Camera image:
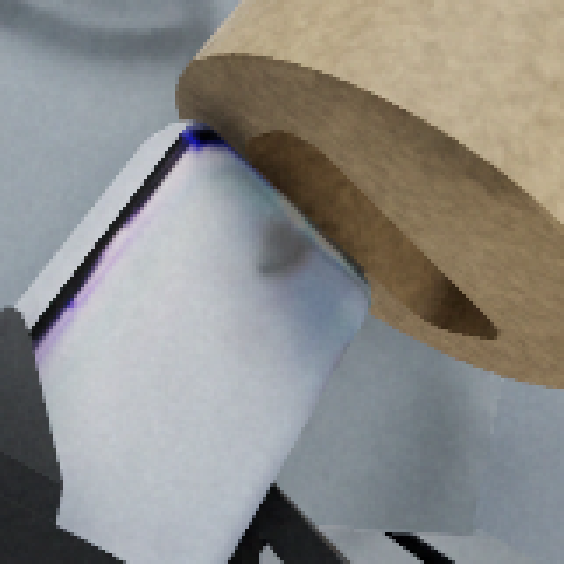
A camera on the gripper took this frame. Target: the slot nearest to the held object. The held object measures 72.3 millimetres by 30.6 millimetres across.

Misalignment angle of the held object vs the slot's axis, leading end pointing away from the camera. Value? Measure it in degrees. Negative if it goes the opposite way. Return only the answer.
8
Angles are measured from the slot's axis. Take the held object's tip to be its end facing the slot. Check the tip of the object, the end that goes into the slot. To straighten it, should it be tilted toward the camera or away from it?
Toward the camera
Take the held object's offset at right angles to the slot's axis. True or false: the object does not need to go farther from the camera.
True
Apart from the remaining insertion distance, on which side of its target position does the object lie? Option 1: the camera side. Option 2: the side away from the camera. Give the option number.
2
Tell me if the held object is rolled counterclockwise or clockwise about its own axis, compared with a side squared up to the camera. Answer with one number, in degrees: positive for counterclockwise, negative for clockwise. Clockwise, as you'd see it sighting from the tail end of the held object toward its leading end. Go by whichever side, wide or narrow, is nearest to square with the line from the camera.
-21
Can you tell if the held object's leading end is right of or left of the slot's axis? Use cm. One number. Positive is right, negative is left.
-2.49
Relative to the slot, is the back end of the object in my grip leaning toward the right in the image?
Yes
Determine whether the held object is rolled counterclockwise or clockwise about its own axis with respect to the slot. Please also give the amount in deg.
1 deg clockwise
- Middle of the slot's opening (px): (371, 242)
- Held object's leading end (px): (274, 206)
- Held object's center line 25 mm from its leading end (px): (224, 282)
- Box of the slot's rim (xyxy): [245, 130, 497, 339]
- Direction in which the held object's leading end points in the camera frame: [0.52, -0.78, 0.35]
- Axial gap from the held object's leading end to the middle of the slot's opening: 0.21 cm
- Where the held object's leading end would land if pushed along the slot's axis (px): (278, 200)
